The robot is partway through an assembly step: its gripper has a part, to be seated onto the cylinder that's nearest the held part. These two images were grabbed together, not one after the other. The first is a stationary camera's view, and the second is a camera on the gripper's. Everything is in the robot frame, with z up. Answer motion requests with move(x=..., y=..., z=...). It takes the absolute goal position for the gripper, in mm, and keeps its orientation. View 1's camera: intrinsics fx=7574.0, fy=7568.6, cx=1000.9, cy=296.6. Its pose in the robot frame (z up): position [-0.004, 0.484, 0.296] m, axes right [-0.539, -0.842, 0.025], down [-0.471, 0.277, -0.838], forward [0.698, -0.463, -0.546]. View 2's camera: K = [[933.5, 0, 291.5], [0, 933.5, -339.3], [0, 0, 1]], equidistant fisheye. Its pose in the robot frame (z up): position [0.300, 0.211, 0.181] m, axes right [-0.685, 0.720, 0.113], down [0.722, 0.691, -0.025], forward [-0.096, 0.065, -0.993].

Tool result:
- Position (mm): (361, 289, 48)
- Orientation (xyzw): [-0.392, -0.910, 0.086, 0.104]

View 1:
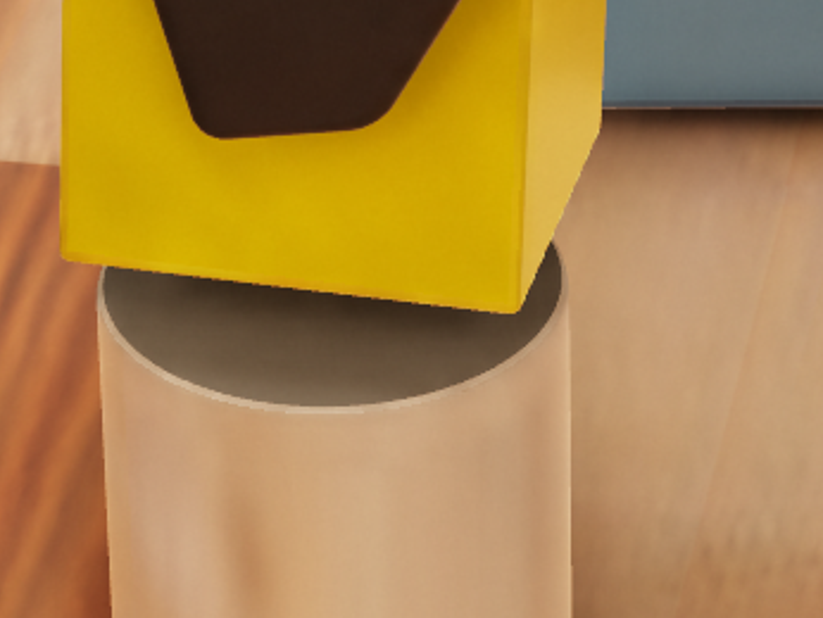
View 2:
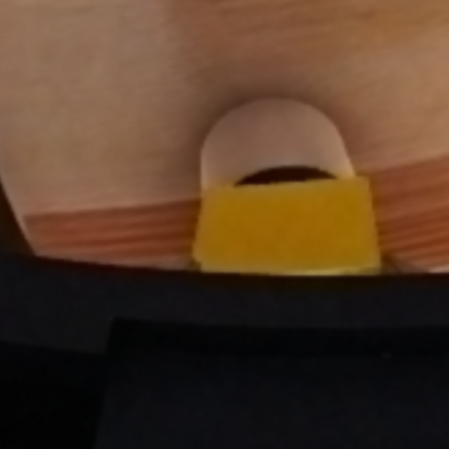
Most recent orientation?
[-0.392, -0.910, 0.086, 0.104]
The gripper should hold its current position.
move(x=361, y=289, z=48)
